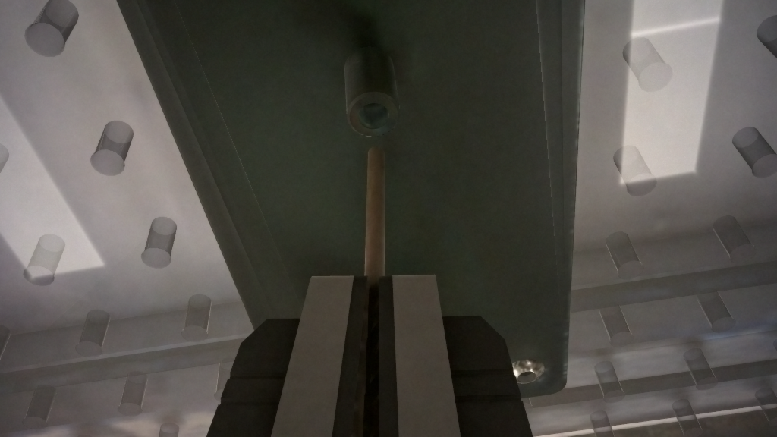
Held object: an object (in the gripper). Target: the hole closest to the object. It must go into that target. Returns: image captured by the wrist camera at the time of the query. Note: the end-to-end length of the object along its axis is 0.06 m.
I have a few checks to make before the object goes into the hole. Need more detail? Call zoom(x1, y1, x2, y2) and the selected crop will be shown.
zoom(200, 70, 440, 310)
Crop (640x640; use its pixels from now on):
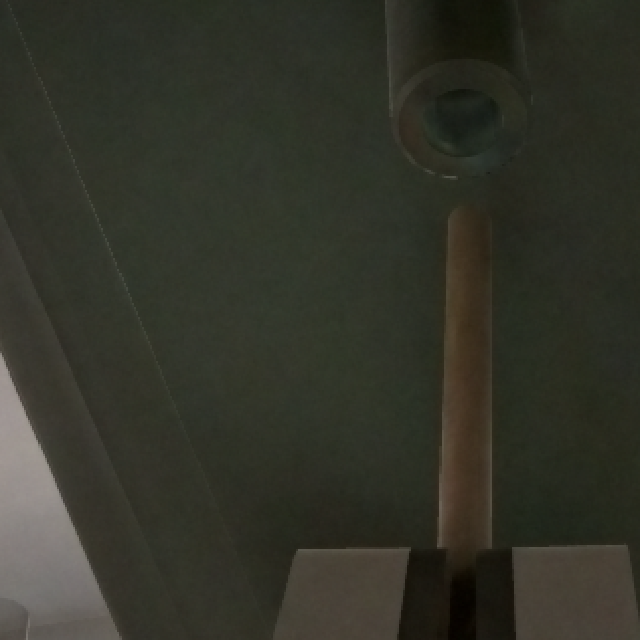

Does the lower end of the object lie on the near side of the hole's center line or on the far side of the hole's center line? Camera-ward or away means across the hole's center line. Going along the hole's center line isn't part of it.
far side

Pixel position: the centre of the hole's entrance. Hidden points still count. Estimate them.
[462, 123]

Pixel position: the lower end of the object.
[469, 219]

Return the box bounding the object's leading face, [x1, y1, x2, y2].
[447, 201, 491, 236]

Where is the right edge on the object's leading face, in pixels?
[491, 218]

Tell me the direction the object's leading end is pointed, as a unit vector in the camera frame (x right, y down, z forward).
[0.00, -0.67, 0.74]

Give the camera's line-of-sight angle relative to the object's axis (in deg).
37.1°

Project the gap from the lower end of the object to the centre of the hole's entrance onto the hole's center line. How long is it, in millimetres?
2.0 mm

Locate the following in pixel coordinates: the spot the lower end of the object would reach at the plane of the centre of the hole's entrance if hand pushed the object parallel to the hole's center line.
[467, 198]
